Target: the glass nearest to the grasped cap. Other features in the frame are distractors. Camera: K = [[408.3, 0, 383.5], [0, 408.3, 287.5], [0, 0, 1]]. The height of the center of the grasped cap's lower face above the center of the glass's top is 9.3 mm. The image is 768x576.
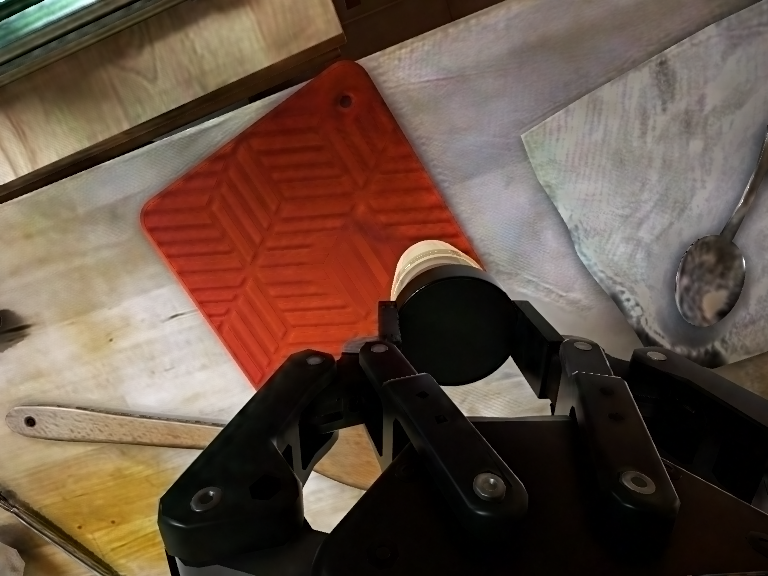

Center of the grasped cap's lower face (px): (450, 320)
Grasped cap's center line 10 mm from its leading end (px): (454, 332)
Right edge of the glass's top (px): (496, 308)
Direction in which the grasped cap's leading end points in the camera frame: [-0.03, -0.41, 0.91]
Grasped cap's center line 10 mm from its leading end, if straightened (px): (453, 326)
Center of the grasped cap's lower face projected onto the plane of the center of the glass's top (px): (448, 314)
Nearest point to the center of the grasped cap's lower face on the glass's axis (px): (446, 312)
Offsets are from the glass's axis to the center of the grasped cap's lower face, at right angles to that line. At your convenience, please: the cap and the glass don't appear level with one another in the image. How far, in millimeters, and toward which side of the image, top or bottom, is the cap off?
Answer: Toward the bottom, 3 mm
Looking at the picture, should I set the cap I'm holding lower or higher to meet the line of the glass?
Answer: higher
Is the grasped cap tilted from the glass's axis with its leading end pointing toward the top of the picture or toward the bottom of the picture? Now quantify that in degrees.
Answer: Up, 14.6°
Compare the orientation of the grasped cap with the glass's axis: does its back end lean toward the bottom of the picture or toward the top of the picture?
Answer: Down
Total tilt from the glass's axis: 15.4°
